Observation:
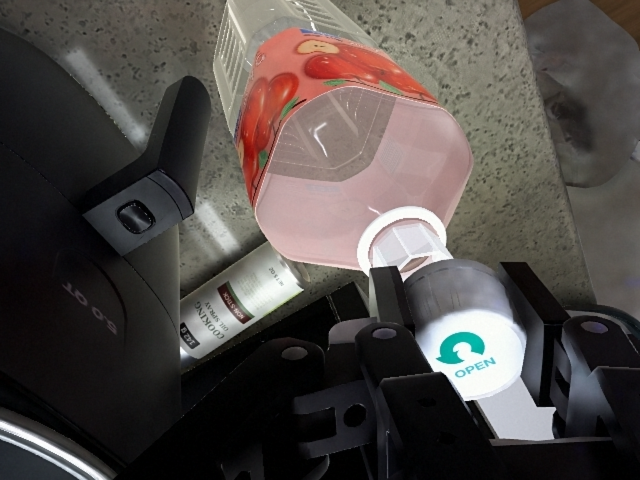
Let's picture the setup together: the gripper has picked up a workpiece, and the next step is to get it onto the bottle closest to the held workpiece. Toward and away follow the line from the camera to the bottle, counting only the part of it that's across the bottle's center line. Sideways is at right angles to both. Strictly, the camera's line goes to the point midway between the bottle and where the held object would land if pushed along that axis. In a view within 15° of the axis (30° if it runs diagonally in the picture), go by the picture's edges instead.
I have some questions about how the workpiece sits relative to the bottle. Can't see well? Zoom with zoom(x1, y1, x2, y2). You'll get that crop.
zoom(280, 100, 630, 450)
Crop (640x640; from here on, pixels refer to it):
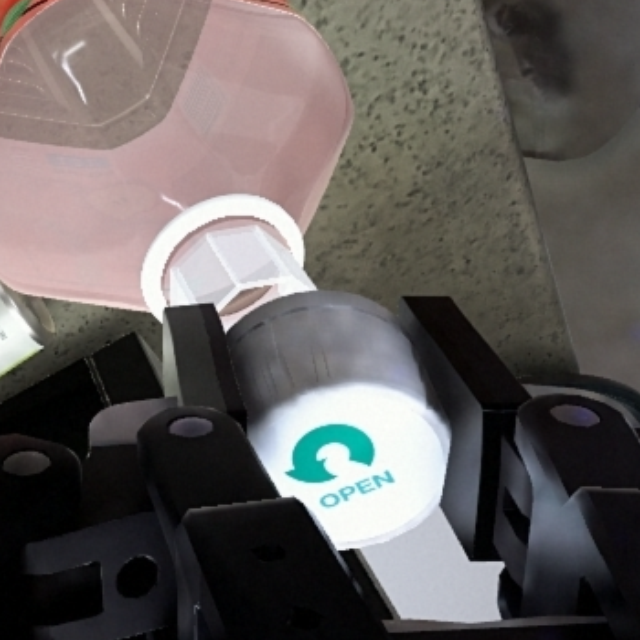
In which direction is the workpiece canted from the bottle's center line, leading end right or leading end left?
Right
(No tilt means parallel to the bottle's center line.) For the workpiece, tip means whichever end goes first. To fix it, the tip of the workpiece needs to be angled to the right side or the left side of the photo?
It needs to be angled to the left side.
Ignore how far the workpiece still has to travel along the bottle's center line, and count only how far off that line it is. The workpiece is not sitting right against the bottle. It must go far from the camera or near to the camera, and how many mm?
Far from the camera, by 15.2 mm.
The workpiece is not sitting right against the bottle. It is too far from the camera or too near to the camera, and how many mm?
Too near to the camera, by 15.2 mm.
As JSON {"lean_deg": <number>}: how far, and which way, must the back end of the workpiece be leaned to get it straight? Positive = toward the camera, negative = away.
{"lean_deg": -9.4}
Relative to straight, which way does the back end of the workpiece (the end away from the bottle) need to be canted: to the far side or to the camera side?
Far side
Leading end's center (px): (311, 378)
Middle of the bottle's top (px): (261, 333)
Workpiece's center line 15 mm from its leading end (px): (330, 444)
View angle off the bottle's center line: 43.6 degrees
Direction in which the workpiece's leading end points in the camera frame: [0.01, -0.51, 0.86]
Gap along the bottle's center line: 29.7 mm
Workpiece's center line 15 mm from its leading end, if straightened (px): (356, 445)
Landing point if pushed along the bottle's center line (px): (240, 269)
